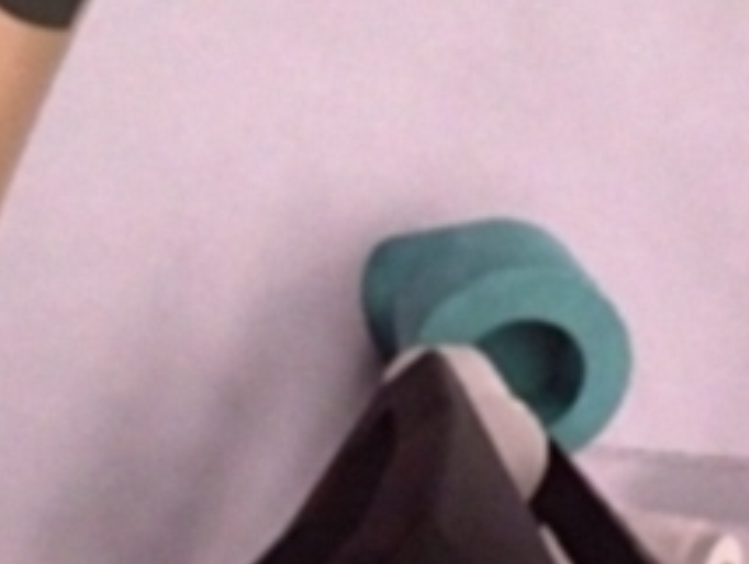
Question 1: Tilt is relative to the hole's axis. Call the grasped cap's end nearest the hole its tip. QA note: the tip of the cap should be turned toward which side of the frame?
Right
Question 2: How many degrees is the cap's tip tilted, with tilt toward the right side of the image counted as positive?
-5°
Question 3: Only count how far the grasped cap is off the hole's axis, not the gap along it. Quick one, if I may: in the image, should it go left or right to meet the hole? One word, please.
right
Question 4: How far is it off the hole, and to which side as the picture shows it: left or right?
16.9 mm to the left
